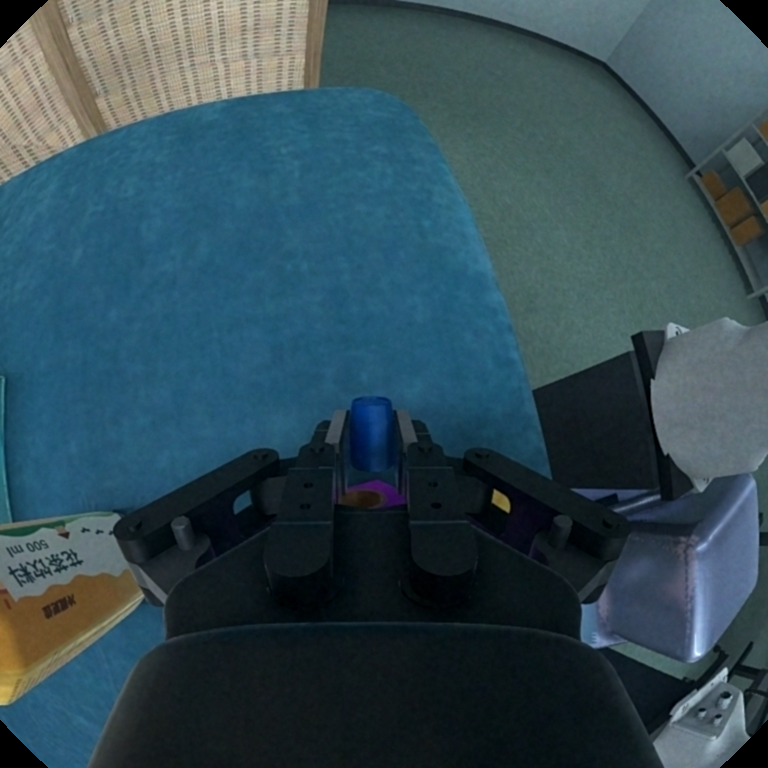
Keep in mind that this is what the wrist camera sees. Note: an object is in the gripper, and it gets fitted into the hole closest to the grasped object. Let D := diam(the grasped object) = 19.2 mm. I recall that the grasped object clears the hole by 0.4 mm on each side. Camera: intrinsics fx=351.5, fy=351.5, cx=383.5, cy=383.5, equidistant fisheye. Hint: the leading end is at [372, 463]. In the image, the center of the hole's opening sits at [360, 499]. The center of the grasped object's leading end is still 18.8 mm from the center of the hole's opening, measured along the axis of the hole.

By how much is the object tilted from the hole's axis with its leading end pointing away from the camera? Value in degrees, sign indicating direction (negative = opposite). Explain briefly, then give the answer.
Leading end at [372, 463]
20 mm back along its center line: [371, 420]
If it were straight, that would be at [371, 419]
The difference has a component of 0.9 px nearer to the camera
At about 0.48 px/mm, that's 0.9 / 0.48 = 1.9 mm
Its rear end leans asin(1.9 / 20) = 5° that way, so its leading end points further from the camera
Answer: 5

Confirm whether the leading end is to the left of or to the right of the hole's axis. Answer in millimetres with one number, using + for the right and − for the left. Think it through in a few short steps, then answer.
Leading end at [372, 463], hole at [360, 499]
Gap along the axis ≈ 18.8 mm
Pushed straight in, it lands at [373, 501]
Its miss has a component of 12.4 px to the right
Scale that way ≈ 2.15 px/mm
Offset = 12.4 / 2.15 = 5.8 mm
Answer: 5.8

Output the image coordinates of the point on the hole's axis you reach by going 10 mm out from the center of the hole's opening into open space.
[360, 479]

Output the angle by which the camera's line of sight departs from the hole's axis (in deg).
65

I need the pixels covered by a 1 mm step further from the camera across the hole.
0.9
